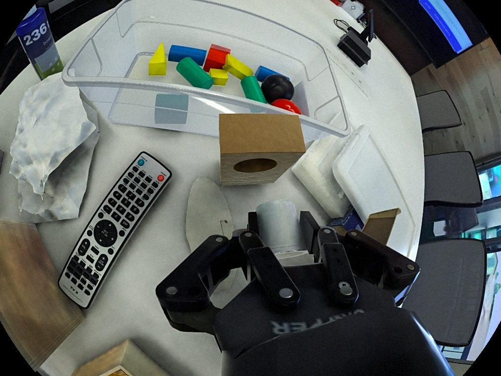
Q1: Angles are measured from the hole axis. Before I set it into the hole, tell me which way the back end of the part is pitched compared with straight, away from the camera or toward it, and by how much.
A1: Toward the camera by 15°
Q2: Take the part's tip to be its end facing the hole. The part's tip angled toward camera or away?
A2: away
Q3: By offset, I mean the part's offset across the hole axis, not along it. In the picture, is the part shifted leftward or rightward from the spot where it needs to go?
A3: It's shifted rightward.
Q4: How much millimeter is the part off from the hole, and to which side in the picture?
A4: 13.6 mm to the right
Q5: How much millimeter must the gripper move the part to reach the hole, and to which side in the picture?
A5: 13.6 mm to the left
